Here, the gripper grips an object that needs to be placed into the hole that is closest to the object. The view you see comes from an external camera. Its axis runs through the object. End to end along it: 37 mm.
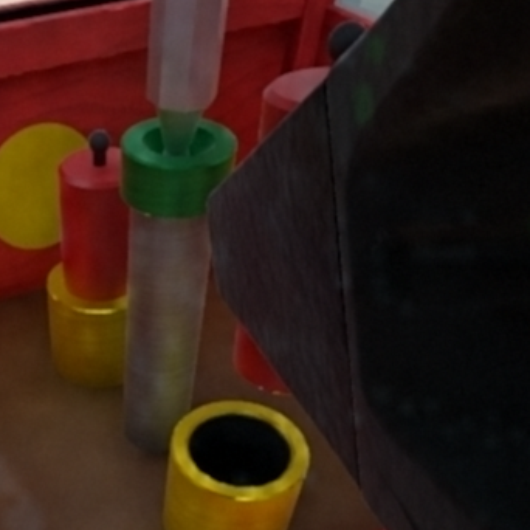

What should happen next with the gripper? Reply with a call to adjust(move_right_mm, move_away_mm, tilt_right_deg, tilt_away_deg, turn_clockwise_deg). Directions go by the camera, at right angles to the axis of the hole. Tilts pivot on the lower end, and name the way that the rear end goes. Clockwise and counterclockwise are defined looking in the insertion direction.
adjust(-3.8, 0.5, 4, -5, 0)
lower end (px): (288, 365)
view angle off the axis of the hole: 44°
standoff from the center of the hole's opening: 16.8 mm
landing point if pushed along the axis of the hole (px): (265, 454)
